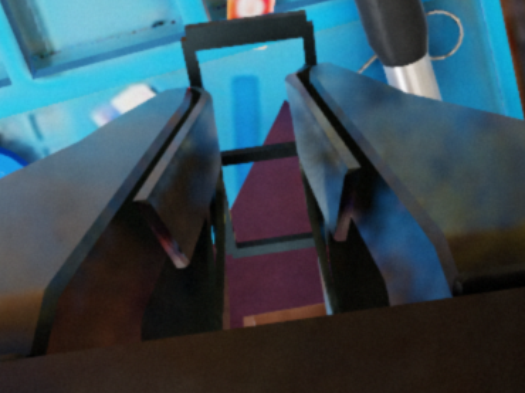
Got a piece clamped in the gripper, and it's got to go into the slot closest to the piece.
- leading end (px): (281, 248)
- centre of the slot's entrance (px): (311, 312)
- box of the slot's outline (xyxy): [253, 296, 370, 328]
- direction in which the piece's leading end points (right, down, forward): [0.10, 0.93, 0.37]
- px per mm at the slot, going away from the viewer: 4.7
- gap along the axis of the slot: 14 mm
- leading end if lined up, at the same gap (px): (298, 228)
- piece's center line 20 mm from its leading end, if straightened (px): (258, 114)
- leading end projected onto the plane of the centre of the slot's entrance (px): (295, 333)
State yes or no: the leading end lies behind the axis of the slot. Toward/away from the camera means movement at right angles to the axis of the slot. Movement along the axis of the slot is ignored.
no
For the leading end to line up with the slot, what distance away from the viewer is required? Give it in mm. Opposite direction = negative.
4
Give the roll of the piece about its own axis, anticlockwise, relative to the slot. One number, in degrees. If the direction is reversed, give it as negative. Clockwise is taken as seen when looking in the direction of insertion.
-1
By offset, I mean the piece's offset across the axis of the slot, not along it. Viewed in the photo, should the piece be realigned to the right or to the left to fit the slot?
Right
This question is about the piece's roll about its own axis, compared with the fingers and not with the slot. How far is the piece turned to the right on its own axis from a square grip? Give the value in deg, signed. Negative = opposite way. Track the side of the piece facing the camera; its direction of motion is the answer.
-1
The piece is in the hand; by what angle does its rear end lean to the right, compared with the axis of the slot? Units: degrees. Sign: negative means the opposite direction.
1
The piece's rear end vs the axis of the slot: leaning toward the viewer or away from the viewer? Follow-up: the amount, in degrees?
0°
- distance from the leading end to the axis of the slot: 5 mm
